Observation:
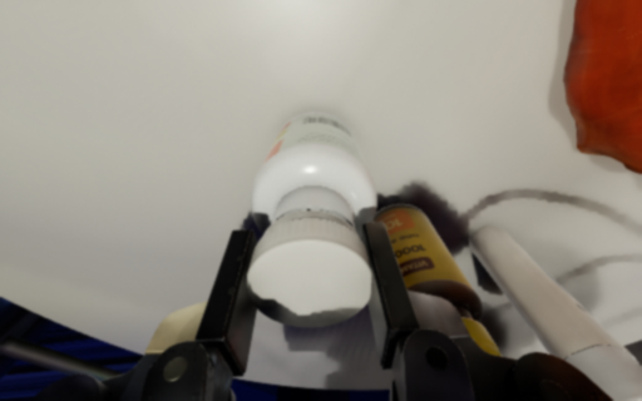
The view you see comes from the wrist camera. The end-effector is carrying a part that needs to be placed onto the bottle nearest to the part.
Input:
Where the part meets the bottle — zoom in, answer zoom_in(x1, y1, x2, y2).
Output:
zoom_in(260, 150, 420, 310)
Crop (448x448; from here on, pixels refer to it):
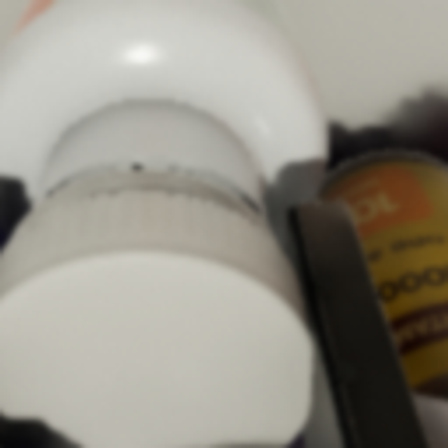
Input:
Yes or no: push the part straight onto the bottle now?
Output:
No. Shift the part 3.2 mm toward the viewer. Then push it straight on.
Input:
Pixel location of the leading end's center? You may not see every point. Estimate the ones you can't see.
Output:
(143, 286)
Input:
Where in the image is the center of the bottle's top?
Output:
(147, 260)
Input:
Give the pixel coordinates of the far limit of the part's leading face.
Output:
(139, 382)
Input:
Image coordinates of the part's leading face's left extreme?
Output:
(2, 283)
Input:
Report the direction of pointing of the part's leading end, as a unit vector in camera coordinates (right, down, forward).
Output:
[-0.02, -0.52, 0.85]
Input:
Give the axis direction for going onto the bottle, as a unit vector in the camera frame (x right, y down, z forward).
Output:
[0.00, -0.51, 0.86]
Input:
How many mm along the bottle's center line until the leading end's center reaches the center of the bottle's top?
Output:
1.3 mm
